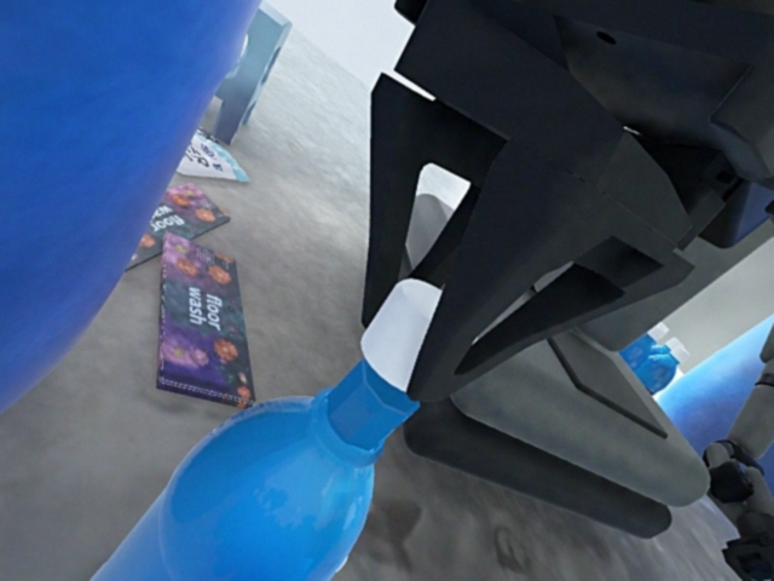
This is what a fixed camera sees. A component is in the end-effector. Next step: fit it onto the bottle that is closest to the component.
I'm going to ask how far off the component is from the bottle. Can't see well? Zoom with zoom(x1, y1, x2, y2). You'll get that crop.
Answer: zoom(340, 300, 510, 470)
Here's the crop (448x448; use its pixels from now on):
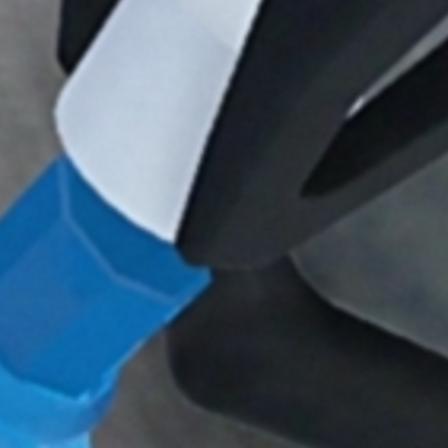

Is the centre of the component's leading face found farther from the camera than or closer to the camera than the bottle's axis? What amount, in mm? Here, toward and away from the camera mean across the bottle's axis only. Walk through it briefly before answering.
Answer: Leading end at [160, 160], bottle at [134, 219]
Gap along the axis ≈ 6.9 mm
Pushed straight on, it lands at [128, 193]
Its miss has a component of 13.2 px farther from the camera
Scale that way ≈ 4.19 px/mm
Offset = 13.2 / 4.19 = 3.2 mm
Answer: farther, 3.2 mm

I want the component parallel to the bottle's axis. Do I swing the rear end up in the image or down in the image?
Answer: down
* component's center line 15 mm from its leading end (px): [223, 73]
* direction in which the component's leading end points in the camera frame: [-0.50, 0.78, 0.38]
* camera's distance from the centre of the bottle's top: 14.7 cm
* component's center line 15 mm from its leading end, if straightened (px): [236, 85]
